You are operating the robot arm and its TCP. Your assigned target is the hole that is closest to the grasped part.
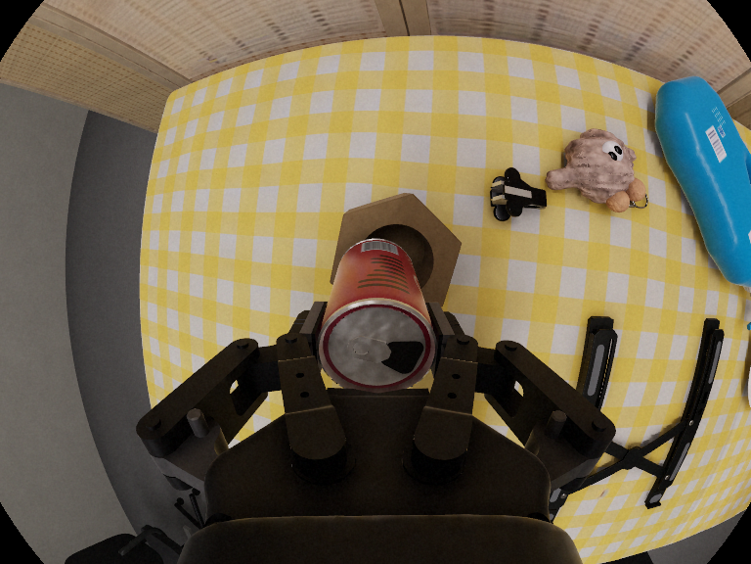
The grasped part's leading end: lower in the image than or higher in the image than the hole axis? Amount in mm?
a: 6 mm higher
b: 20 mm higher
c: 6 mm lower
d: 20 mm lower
c
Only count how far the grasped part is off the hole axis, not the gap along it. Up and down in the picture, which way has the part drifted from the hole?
Down
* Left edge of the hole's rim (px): [357, 262]
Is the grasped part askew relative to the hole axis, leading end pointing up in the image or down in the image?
Up
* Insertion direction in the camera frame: [-0.01, -0.30, 0.95]
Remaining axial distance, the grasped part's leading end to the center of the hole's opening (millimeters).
Unclear when looking along the axis: probably 0 to 19 mm. A side view would settle it.
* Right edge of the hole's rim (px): [433, 262]
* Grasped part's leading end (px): [375, 274]
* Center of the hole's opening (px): [395, 262]
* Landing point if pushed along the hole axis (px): [375, 271]
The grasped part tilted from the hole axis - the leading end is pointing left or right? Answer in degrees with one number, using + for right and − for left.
0
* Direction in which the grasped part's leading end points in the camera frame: [0.00, -0.41, 0.91]
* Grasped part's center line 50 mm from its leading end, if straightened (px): [377, 301]
